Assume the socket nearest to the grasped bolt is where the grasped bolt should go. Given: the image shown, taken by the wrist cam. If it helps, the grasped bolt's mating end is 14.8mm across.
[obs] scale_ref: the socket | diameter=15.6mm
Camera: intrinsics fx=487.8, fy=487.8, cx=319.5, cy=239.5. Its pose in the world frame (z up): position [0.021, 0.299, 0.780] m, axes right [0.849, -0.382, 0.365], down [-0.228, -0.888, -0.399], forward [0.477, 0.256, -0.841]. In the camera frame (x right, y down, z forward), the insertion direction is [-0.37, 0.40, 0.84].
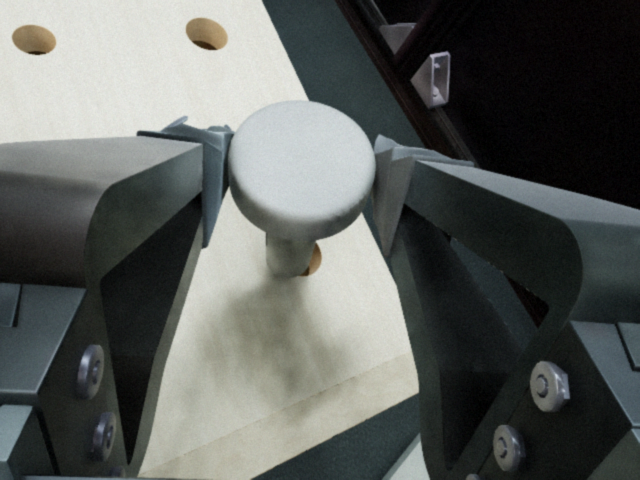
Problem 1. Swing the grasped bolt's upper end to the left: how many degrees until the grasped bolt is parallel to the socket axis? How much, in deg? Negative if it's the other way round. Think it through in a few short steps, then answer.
Leading end at [287, 257]
50 mm back along its center line: [301, 167]
If it were straight, that would be at [353, 180]
The difference has a component of 49.7 px to the left
At about 4.03 px/mm, that's 49.7 / 4.03 = 12.3 mm
Its upper end leans asin(12.3 / 50) = 14° that way, so its leading end points to the right
=> -14
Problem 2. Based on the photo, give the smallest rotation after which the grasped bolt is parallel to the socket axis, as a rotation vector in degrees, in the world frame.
[8, 12, 0]
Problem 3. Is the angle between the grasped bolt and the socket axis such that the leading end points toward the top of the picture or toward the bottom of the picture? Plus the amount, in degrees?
down, 2°
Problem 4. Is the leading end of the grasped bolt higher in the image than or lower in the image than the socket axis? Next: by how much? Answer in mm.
lower, 2.9 mm
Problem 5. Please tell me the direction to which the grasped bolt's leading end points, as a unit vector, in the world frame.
[0.21, -0.13, -0.97]
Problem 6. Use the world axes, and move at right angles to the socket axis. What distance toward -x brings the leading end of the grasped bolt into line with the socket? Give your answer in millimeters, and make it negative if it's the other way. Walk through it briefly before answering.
Move to the right ≈ 4.9 mm, along [0.91, -0.41, 0.00]
Move toward the bottom of the picture ≈ -2.9 mm, along [-0.41, -0.91, 0.00]
x: 4.9 × 0.91 + -2.9 × -0.41 = 5.6 mm
=> -5.6
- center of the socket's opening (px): [299, 254]
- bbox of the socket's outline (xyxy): [277, 232, 321, 276]
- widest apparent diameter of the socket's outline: 47 px
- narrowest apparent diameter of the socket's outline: 40 px
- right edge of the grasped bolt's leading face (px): [310, 258]
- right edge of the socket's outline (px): [321, 257]
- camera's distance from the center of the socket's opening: 16.3 cm
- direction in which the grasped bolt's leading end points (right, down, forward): [-0.12, 0.46, 0.88]
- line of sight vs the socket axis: 30°
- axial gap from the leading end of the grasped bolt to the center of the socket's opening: 2.2 mm
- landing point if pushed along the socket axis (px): [285, 260]
